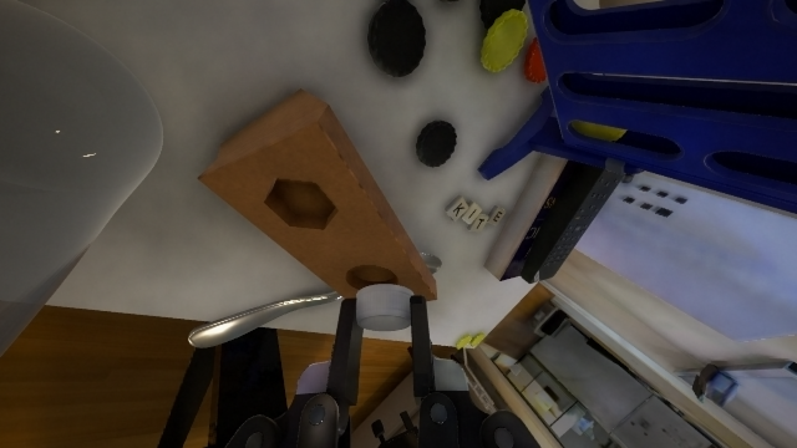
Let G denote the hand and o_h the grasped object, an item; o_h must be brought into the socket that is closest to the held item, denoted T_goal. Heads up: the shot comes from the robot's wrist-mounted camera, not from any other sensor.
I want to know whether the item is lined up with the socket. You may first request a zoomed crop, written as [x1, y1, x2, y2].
[320, 190, 490, 360]
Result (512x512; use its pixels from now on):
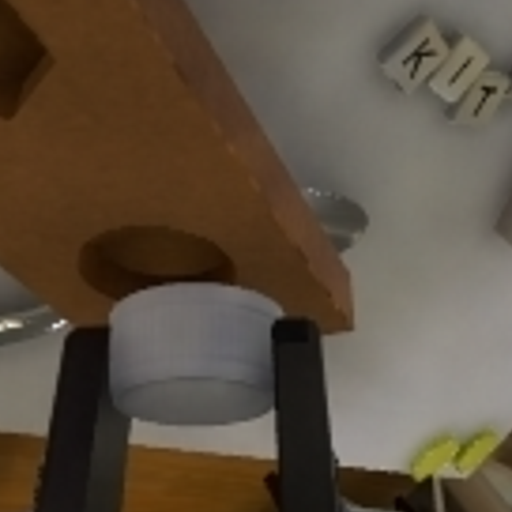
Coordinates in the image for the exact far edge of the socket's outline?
(153,309)
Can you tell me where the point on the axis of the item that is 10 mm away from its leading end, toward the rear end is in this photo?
(196,383)
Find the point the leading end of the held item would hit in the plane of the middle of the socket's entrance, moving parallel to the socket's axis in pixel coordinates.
(204,237)
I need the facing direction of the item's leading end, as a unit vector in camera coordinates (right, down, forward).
[-0.01, -0.78, 0.63]
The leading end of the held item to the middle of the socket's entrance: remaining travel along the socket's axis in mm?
16 mm
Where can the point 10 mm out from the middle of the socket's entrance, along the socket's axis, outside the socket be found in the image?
(150,320)
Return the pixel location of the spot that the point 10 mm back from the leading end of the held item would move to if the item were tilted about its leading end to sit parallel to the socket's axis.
(192,381)
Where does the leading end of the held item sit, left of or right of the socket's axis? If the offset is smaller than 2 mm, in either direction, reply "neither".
Right
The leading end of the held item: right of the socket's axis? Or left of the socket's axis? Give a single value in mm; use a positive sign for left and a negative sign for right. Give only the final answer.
-8
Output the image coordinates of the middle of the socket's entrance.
(156,271)
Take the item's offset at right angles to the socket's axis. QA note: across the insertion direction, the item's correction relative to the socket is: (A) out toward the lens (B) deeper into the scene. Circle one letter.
B
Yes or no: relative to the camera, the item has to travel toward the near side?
No
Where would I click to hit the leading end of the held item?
(197,320)
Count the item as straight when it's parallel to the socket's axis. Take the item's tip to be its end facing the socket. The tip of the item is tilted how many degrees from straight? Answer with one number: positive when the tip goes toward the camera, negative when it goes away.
+4°
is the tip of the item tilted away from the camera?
no
